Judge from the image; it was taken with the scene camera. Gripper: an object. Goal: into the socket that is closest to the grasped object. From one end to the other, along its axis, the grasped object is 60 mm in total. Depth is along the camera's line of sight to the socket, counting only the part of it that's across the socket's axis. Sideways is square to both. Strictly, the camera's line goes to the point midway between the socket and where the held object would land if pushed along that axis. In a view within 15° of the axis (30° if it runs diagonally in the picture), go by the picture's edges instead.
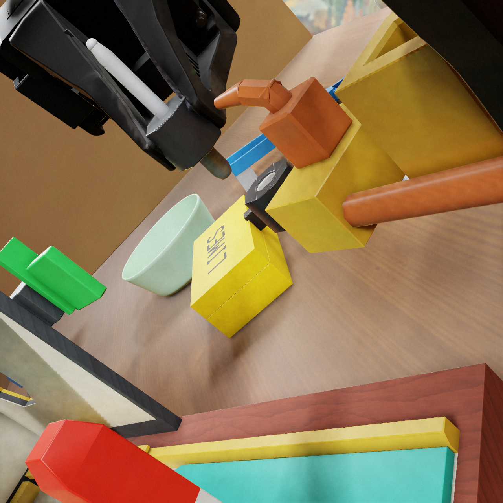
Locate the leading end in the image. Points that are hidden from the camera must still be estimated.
[227, 174]
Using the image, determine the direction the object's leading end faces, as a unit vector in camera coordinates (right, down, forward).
[0.66, 0.59, 0.46]
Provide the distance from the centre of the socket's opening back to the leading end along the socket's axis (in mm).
10.2 mm
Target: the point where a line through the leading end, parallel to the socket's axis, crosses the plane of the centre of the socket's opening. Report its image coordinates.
[247, 194]
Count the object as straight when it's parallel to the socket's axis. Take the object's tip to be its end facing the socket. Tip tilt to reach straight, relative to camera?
7° toward the camera.
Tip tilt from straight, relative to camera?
7° away from the camera.
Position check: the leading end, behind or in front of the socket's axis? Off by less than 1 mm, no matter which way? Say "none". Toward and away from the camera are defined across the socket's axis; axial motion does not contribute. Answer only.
Behind
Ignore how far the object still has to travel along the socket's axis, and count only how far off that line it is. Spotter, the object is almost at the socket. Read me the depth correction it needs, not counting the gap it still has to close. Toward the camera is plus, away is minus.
+4.0 mm
